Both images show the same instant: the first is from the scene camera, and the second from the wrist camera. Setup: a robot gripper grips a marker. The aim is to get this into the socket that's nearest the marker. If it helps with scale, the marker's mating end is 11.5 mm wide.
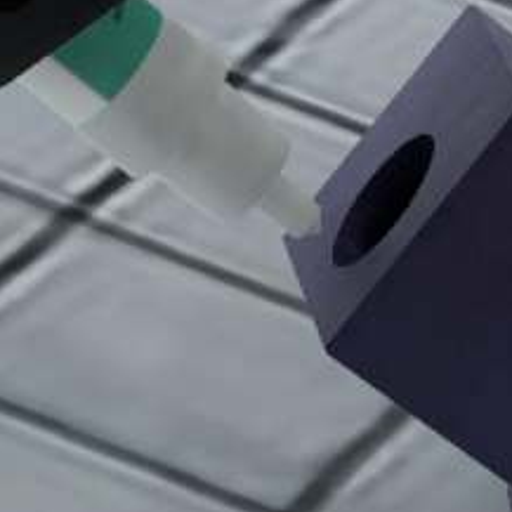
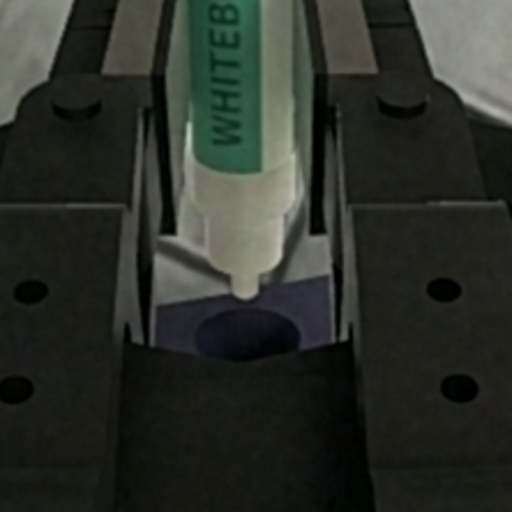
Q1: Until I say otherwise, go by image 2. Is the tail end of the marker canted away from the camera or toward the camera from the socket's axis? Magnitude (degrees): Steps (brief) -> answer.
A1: If it were straight, the marker would be seen about 55° from end-on
It's seen about 52° from end-on
Its tail end leans 55 - 52 = 3° toward the camera, so its leading end points away from the camera
=> 3 degrees toward
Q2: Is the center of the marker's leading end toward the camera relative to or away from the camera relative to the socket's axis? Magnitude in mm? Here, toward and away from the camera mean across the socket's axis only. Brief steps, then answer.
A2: Image 2: leading end at [245, 300], socket at [247, 338]
Image 1: leading end at [321, 233], socket at [383, 200]
Let g be the gap along the axis, d the offset away from image 2's camera, and s the offset to the right in image 2
s ≈ -0.2 mm
In image 2 it looks 6.0 mm out along the axis: 0.8 g + 0.6 d = 6.0
In image 1 it looks 6.3 mm across the axis (down is positive): 0.9 d - 0.44 s = 6.3
Solving: g = 2.3 mm, d = 6.9 mm
=> 6.9 mm away
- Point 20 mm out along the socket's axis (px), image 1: [226, 86]
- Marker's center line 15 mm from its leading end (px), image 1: [209, 143]
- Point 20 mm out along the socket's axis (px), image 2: [245, 226]
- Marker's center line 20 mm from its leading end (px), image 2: [243, 192]
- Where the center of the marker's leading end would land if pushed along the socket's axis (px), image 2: [245, 312]
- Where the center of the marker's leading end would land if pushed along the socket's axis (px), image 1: [339, 246]
